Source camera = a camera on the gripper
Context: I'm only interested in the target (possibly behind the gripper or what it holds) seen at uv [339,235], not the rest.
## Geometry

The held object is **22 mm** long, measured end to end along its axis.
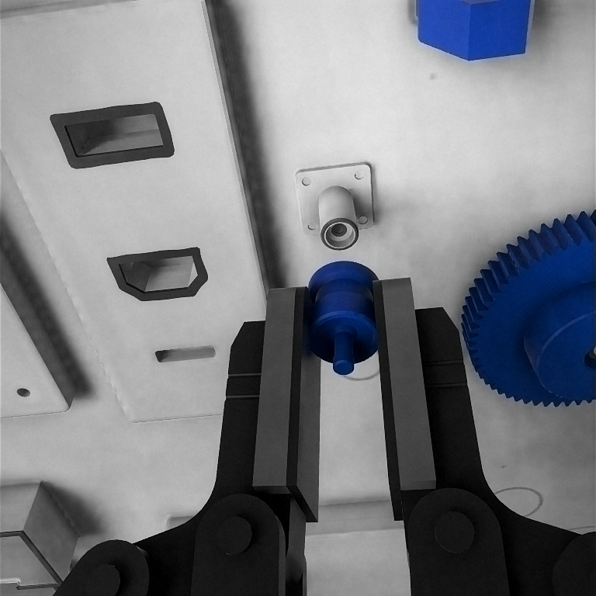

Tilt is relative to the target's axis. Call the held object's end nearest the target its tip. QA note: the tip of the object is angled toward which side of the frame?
Right
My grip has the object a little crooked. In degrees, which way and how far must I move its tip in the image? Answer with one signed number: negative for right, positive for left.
5°
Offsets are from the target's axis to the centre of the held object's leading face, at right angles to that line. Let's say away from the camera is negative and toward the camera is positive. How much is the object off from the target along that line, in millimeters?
-2 mm
